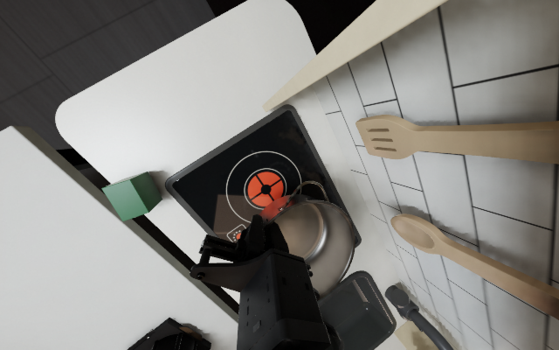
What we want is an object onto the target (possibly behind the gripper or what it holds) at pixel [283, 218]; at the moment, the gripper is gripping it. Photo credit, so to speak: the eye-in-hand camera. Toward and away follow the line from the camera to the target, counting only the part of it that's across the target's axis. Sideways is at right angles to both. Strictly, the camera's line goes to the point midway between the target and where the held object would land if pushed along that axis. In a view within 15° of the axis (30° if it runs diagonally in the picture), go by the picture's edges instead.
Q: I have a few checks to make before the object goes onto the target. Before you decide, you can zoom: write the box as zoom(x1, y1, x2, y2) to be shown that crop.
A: zoom(110, 30, 430, 350)
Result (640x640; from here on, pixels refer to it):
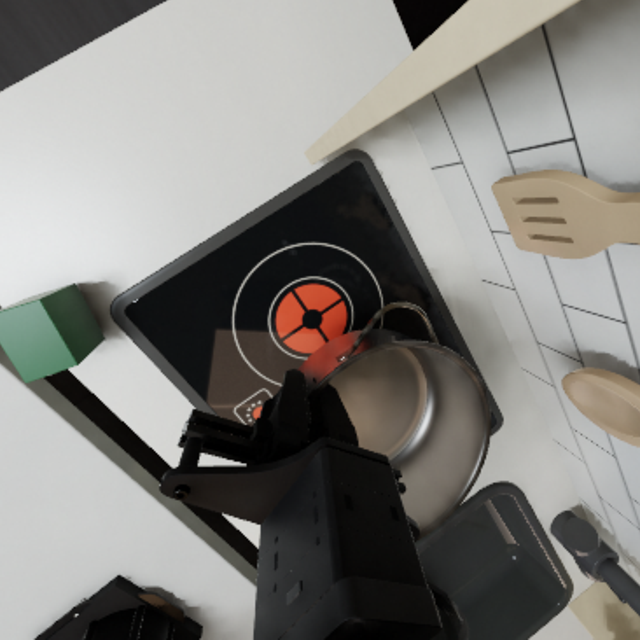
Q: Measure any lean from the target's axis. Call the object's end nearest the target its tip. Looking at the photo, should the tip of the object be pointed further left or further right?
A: It should be pointed further right.
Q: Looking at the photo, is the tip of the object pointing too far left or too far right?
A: It's pointing too far left.
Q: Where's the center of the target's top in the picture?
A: [347, 378]
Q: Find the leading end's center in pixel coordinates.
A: [360, 405]
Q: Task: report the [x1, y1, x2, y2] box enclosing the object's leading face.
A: [288, 335, 424, 472]
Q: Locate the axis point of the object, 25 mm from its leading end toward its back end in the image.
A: [376, 425]
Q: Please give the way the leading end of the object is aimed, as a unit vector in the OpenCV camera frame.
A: [-0.31, -0.16, 0.94]
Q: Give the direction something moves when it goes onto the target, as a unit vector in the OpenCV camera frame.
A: [-0.26, -0.23, 0.94]
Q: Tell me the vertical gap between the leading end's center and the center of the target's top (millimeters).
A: 34 mm
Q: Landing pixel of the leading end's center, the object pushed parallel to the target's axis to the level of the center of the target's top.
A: [346, 381]
